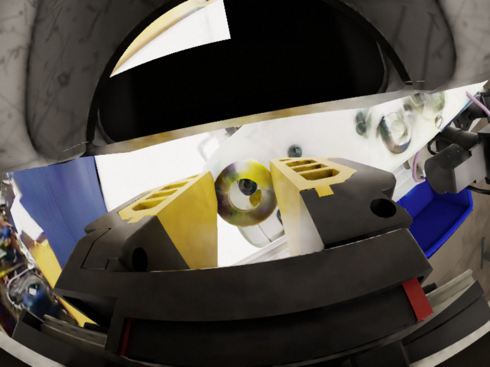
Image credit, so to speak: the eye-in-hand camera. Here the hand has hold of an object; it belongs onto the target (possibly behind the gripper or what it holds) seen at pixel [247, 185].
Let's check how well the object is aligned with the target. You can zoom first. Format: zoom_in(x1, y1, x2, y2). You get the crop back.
zoom_in(190, 140, 290, 240)
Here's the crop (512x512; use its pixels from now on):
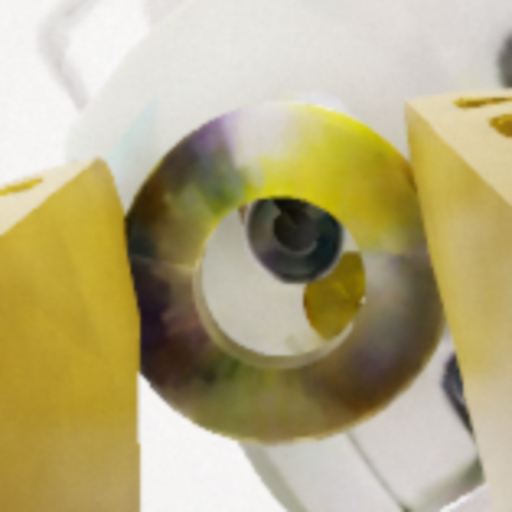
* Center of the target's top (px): (295, 233)
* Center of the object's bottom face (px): (279, 272)
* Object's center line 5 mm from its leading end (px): (276, 283)
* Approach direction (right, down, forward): [0.03, -0.14, 0.99]
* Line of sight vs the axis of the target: 8°
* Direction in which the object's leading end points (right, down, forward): [0.05, -0.16, 0.99]
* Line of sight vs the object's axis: 12°

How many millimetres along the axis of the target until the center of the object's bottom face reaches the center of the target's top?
Hard to tell when looking along the axis: roughly 0 to 11 mm. A look from the side would help.
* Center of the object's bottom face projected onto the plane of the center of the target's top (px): (279, 269)

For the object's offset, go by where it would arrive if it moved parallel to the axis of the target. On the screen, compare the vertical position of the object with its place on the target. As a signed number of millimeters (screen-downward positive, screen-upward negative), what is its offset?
+4 mm

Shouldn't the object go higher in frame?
Yes

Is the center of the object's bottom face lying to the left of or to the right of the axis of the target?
Left

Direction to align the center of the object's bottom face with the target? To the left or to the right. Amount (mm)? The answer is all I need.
2 mm right
